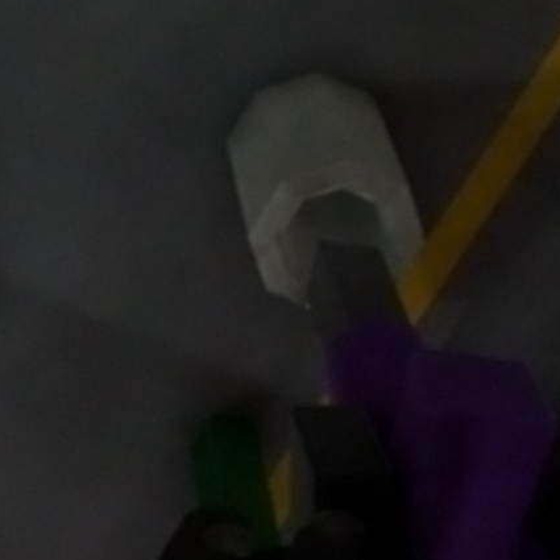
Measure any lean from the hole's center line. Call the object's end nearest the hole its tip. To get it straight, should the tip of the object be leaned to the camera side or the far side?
Lean it 6° to the camera side.
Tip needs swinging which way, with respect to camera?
Toward the camera.
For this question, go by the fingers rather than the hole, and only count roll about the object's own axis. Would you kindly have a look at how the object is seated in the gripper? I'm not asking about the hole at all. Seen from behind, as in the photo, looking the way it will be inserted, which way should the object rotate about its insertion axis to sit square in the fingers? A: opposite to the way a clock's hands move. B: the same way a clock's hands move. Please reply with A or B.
A
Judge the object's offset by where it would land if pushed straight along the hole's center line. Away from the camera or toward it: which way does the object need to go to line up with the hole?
away
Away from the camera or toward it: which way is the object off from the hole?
toward
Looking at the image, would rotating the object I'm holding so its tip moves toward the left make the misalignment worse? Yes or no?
Yes
